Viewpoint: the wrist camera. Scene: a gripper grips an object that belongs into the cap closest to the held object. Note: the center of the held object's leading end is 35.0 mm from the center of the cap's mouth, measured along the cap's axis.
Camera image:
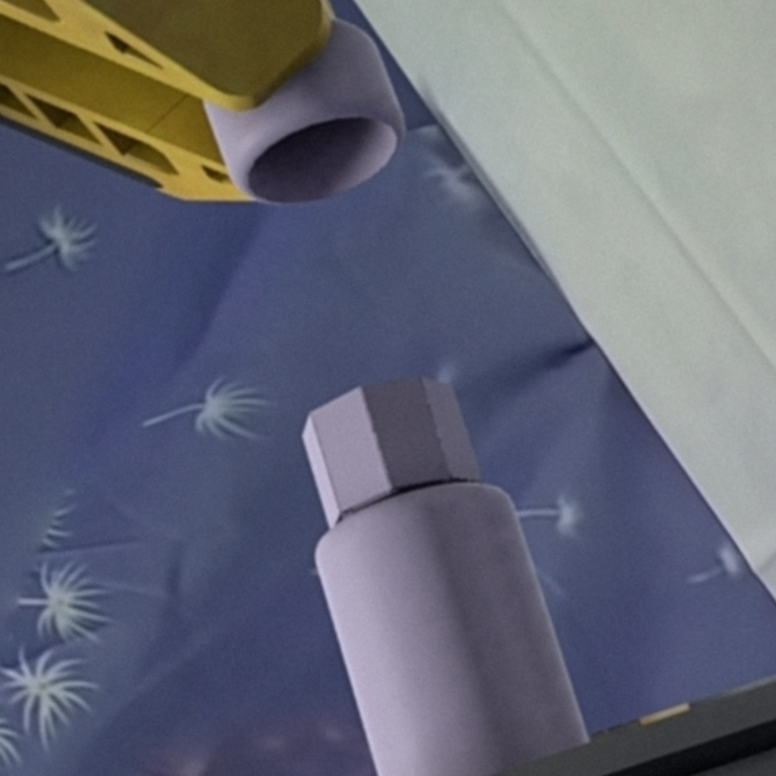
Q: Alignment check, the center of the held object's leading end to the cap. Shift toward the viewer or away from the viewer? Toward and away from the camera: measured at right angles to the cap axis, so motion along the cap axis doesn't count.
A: Away
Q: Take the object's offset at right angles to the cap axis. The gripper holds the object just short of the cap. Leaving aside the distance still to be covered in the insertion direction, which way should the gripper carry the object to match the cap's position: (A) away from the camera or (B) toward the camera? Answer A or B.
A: A
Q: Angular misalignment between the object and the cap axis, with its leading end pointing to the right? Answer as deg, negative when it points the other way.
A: 3
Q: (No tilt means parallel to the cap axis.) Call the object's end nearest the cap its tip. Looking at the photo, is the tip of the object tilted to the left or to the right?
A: To the right.
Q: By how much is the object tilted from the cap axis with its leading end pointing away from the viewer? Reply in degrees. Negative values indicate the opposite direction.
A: 1
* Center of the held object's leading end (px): (377, 410)
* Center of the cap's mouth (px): (322, 161)
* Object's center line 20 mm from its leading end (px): (430, 585)
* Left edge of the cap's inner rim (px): (248, 187)
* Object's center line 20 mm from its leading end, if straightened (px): (441, 582)
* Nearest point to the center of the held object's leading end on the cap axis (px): (424, 429)
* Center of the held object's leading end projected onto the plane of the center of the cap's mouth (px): (270, 125)
